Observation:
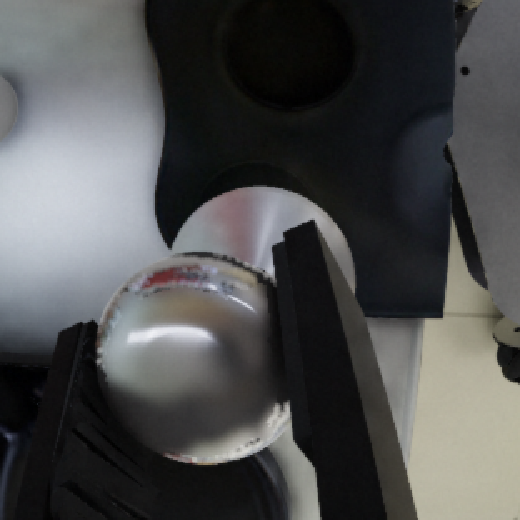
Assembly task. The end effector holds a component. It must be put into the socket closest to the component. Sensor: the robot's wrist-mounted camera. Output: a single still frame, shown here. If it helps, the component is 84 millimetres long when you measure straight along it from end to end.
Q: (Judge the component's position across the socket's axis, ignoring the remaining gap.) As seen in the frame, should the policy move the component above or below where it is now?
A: Below
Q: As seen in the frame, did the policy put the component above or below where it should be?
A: Above
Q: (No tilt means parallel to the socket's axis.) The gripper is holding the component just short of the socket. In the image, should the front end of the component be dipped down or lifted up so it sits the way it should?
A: up
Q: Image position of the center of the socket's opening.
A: [256, 226]
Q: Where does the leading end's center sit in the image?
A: [261, 279]
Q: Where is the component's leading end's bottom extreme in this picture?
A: [257, 367]
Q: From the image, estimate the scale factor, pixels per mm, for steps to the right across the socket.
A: 2.0
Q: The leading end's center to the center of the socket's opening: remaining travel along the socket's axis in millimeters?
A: Can't tell exactly when looking along the axis: probably 103 to 134 mm. A side view would help.
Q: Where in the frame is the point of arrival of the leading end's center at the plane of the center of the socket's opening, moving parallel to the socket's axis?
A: [285, 218]
